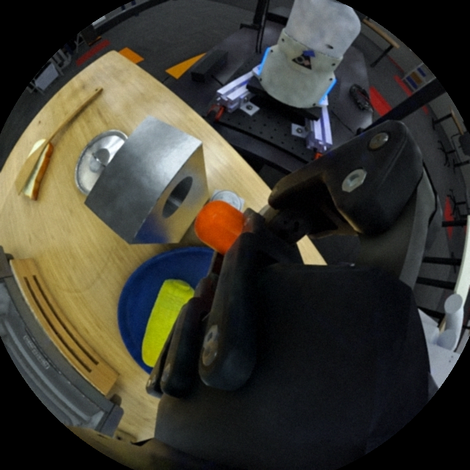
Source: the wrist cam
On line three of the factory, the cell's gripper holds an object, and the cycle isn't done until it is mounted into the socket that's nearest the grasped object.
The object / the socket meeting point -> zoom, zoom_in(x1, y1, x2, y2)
zoom_in(130, 110, 270, 250)
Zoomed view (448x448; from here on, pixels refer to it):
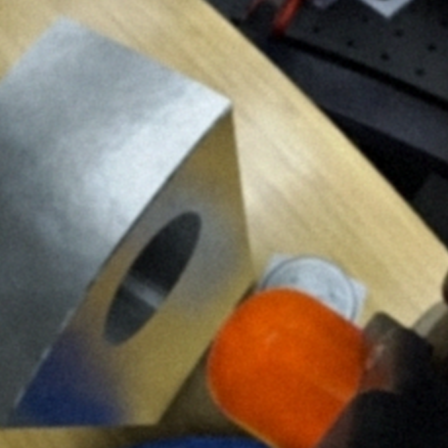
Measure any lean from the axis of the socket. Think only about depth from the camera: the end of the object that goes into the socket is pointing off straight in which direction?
Toward the camera
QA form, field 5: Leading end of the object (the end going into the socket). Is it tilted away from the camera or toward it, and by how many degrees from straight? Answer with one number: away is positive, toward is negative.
-2°
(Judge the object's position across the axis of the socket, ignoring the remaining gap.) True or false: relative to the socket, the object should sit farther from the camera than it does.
True
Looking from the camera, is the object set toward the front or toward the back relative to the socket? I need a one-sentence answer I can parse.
It is set toward the front.
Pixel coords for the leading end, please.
(223, 325)
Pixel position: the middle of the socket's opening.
(154, 279)
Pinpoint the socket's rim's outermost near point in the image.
(130, 264)
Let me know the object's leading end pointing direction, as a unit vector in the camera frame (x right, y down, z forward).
[-0.83, -0.56, -0.10]
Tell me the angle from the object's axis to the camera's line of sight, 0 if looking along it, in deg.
82 degrees
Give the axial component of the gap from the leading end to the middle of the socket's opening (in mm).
20.0 mm
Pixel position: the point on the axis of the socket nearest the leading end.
(224, 327)
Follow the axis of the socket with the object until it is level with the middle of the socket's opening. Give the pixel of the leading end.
(152, 277)
